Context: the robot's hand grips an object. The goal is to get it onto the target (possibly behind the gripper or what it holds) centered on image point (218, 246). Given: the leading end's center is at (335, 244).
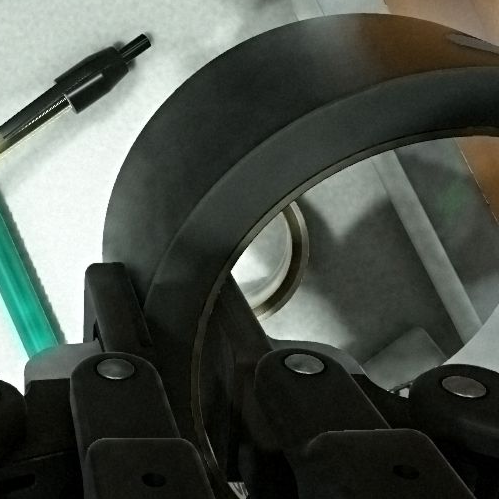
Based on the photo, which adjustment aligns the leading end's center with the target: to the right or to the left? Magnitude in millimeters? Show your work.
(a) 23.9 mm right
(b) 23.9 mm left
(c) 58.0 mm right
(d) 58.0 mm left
Leading end at (335, 244), target at (218, 246)
Gap along the axis ≈ 63.0 mm
Pushed straight on, it lands at (309, 206)
Its miss has a component of 90.0 px to the right
Scale that way ≈ 3.76 px/mm
Offset = 90.0 / 3.76 = 23.9 mm
Answer: b

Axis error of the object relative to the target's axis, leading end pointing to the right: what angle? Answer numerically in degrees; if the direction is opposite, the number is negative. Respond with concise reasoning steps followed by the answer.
Leading end at (335, 244)
30 mm back along its center line: (393, 312)
If it were straight, that would be at (354, 272)
The difference has a component of 42.4 px to the right
At about 6.03 px/mm, that's 42.4 / 6.03 = 7.0 mm
Its rear end leans asin(7.0 / 30) = 13° that way, so its leading end points to the left
Answer: -13

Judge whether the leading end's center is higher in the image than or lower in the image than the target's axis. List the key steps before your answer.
Leading end at (335, 244), target at (218, 246)
Gap along the axis ≈ 63.0 mm
Pushed straight on, it lands at (309, 206)
Its miss has a component of 43.6 px toward the top of the picture
Scale that way ≈ 3.58 px/mm
Offset = 43.6 / 3.58 = 12.2 mm
Answer: Higher

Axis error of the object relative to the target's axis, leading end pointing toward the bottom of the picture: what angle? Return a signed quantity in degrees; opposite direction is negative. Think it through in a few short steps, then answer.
Leading end at (335, 244)
30 mm back along its center line: (393, 312)
If it were straight, that would be at (354, 272)
The difference has a component of 40.1 px toward the bottom of the picture
At about 5.53 px/mm, that's 40.1 / 5.53 = 7.3 mm
Its rear end leans asin(7.3 / 30) = 14° that way, so its leading end points toward the top of the picture
Answer: -14
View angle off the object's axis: 31 degrees
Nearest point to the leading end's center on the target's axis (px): (215, 295)
